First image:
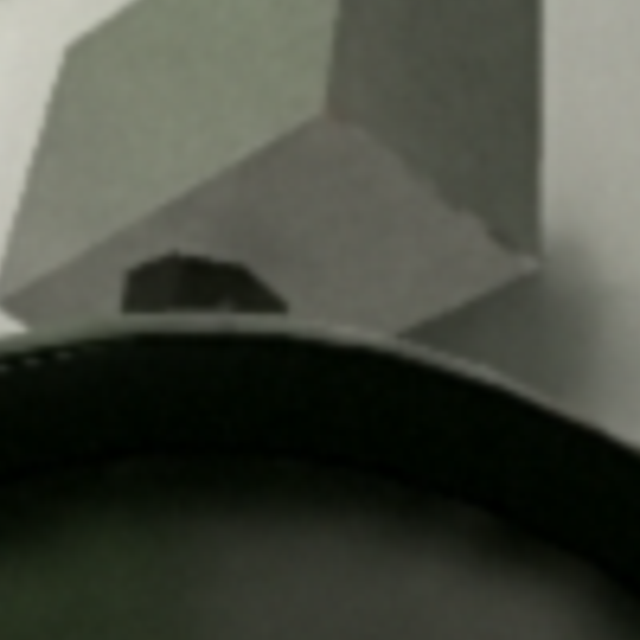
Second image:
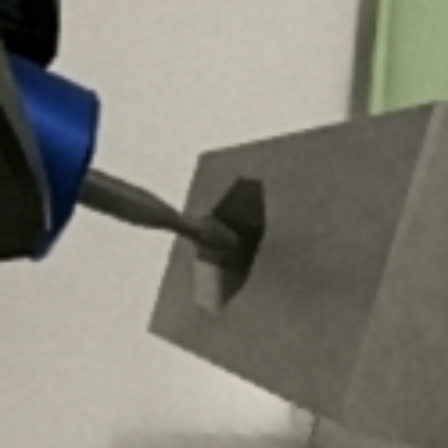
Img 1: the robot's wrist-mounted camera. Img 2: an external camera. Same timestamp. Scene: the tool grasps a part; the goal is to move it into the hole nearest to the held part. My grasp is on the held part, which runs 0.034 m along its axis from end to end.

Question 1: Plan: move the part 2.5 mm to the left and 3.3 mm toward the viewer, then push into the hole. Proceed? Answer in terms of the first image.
Not yet. That move goes the wrong way. Move the part 2.5 mm to the left and 3.3 mm away from the viewer. Then guide it straight in.
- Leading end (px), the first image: x=230, y=302
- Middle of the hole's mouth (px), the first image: x=203, y=308
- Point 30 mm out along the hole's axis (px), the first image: x=144, y=623
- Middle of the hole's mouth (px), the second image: x=227, y=244
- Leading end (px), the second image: x=235, y=245
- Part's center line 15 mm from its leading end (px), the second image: x=111, y=196
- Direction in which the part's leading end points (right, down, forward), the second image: [0.86, 0.28, 0.43]
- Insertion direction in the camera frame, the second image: [0.87, 0.25, 0.43]
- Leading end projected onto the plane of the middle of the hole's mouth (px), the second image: x=242, y=247
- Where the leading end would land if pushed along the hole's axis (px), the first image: x=232, y=294

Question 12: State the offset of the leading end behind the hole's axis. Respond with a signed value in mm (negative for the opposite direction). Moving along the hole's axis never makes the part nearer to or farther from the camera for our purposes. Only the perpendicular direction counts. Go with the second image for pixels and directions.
-4.1

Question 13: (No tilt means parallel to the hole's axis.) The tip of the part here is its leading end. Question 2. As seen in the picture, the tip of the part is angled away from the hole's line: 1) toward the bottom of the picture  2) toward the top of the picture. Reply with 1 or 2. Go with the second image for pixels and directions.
1

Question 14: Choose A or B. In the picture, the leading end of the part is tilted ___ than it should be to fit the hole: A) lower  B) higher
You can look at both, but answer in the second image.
A
